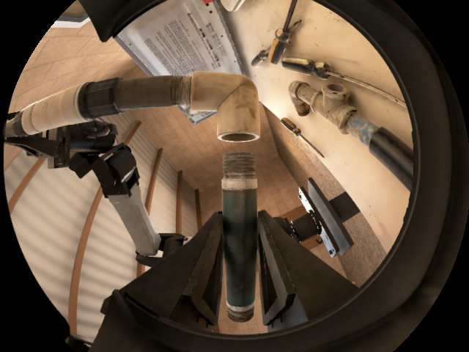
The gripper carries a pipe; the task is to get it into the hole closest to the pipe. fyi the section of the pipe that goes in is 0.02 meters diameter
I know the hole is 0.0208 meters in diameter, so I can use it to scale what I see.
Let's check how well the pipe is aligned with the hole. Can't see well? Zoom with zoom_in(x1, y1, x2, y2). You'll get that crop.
zoom_in(130, 100, 330, 300)
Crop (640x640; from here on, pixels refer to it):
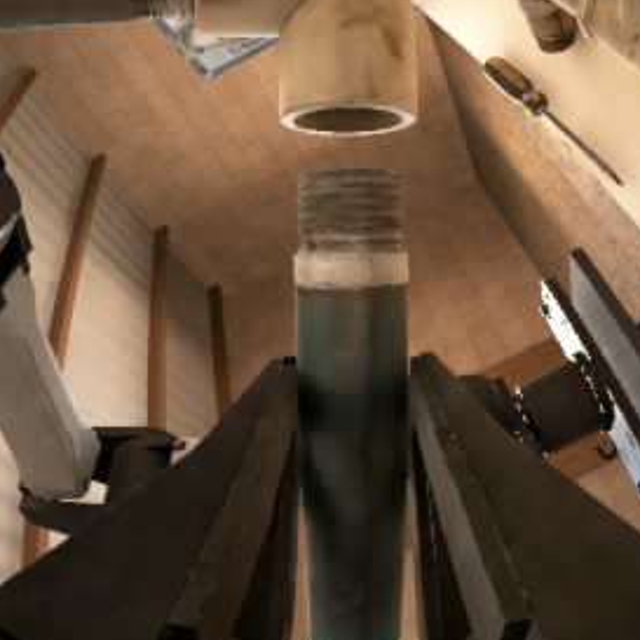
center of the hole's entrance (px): x=348, y=121
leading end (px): x=349, y=176
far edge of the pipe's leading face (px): x=349, y=183
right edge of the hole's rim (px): x=402, y=121
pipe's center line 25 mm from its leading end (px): x=351, y=309
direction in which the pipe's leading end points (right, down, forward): [-0.02, -1.00, 0.01]
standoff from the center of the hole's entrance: 11.4 mm
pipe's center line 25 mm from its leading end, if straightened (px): x=351, y=309
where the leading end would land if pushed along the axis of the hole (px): x=348, y=117
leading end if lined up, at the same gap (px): x=349, y=178
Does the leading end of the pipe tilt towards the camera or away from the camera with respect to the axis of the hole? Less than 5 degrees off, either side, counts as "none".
none
